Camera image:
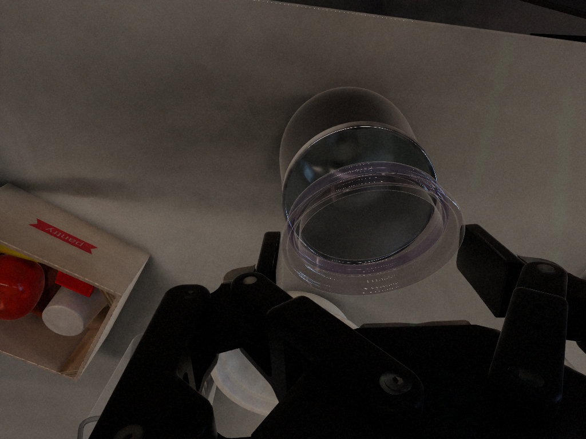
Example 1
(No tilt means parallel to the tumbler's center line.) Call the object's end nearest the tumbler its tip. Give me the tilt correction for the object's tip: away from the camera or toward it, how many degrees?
Away from the camera, 18.2°
